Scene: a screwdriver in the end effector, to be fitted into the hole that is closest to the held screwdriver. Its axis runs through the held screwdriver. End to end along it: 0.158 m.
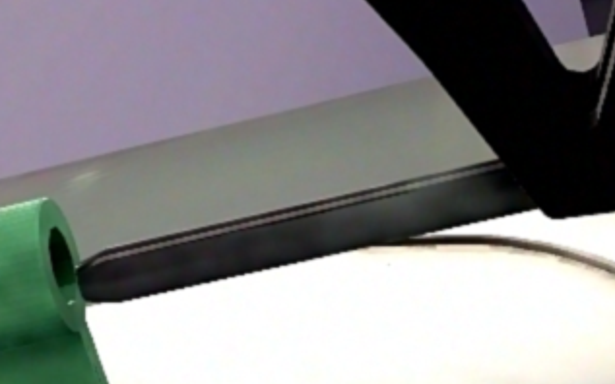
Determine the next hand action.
Shift the screwdriver 3.0 mm toward the top of the picture and 1.5 mm further from the camera. Then push it straight in.
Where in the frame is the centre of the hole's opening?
(62, 265)
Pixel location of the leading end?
(82, 282)
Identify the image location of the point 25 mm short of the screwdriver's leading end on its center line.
(247, 244)
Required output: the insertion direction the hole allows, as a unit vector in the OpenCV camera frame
[-0.93, 0.22, 0.28]
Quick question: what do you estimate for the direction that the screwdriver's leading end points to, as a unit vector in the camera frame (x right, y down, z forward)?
[-0.93, 0.21, 0.29]
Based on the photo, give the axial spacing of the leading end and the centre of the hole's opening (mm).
2.8
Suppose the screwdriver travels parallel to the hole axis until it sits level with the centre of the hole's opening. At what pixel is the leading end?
(64, 286)
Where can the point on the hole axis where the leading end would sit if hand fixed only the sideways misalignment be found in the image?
(80, 261)
